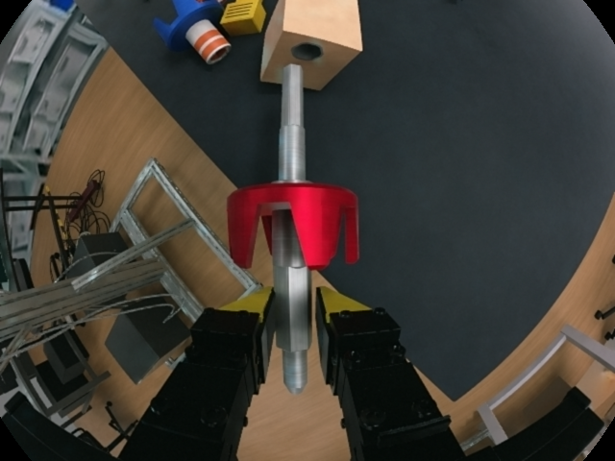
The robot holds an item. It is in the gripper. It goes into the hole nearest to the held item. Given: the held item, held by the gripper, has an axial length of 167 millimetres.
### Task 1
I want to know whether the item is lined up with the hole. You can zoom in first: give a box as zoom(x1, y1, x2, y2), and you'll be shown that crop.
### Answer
zoom(210, 20, 340, 150)
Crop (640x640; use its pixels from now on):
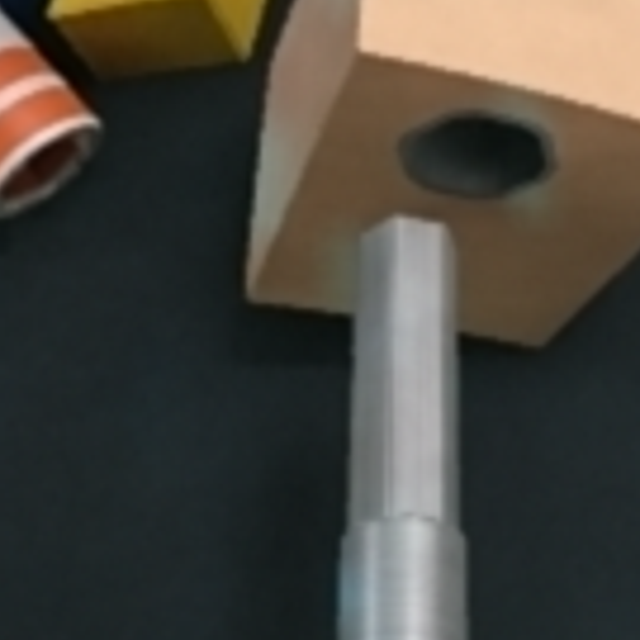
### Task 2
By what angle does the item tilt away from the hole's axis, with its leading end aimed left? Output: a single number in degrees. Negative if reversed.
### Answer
1
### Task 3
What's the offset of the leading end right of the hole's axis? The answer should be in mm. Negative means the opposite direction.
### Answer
-7.3
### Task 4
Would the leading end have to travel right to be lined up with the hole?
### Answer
yes
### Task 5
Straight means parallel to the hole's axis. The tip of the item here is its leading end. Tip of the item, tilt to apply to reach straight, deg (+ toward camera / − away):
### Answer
6°
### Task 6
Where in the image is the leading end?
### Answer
(407, 240)
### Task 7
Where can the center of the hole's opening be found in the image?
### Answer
(477, 157)
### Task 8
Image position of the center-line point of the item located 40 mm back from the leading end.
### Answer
(403, 561)
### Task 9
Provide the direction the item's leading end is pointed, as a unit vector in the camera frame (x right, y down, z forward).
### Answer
[-0.01, -1.00, 0.02]
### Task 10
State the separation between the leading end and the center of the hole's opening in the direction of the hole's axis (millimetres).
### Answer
11.9 mm
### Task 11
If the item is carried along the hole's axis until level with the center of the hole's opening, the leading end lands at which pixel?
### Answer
(411, 157)
